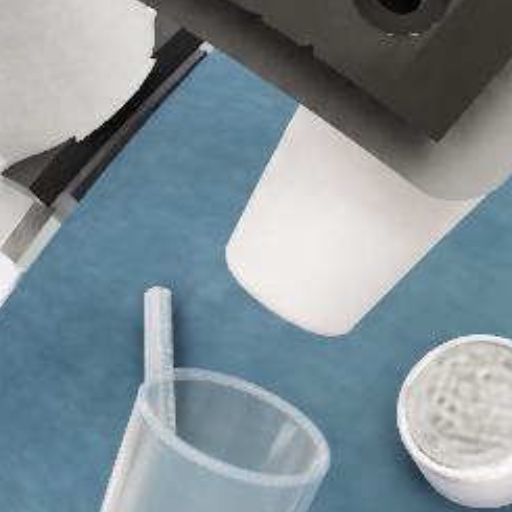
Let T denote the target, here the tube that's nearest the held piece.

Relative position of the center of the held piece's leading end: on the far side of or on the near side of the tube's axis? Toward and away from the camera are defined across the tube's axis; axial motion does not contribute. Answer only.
Far side
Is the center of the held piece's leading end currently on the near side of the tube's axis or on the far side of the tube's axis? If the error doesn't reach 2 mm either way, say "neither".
Far side
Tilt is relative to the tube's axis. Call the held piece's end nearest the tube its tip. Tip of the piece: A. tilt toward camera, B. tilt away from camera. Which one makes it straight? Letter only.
A
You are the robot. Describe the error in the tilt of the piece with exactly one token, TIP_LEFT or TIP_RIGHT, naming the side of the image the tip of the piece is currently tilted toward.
TIP_LEFT
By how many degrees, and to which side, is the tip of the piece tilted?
11° to the left
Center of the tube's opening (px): [238, 418]
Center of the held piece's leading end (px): [286, 291]
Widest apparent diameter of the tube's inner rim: 181 px
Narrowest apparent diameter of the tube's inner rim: 78 px
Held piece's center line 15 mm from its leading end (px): [371, 173]
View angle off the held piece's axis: 71°
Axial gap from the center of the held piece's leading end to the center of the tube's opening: 12.9 mm
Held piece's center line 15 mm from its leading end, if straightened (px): [346, 158]
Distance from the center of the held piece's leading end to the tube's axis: 5.2 mm
